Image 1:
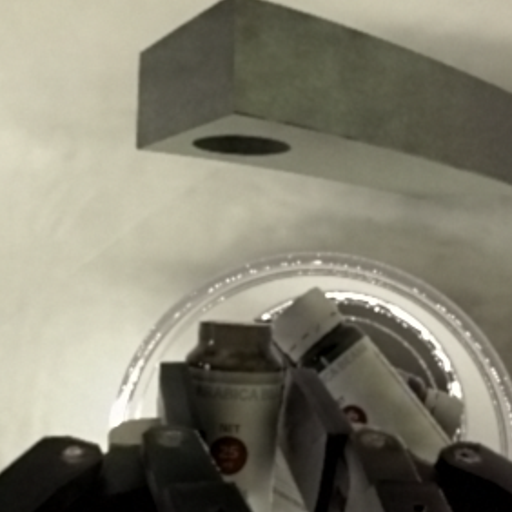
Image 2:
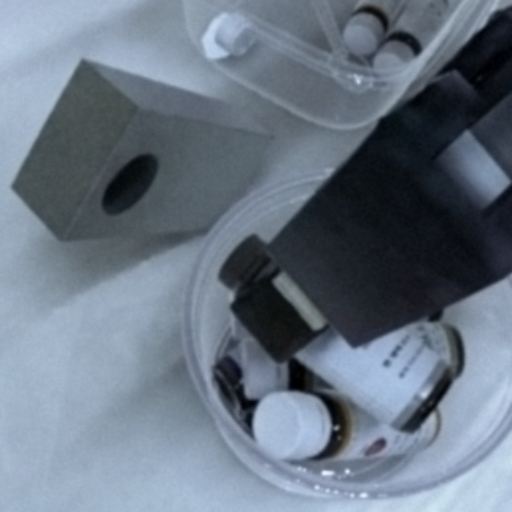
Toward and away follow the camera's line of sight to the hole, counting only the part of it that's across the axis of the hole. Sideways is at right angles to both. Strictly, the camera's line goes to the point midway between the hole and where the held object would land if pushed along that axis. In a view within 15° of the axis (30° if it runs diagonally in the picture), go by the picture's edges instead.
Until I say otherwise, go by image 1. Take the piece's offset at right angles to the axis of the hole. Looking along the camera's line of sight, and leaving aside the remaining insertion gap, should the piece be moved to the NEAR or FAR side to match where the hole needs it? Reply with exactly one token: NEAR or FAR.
FAR
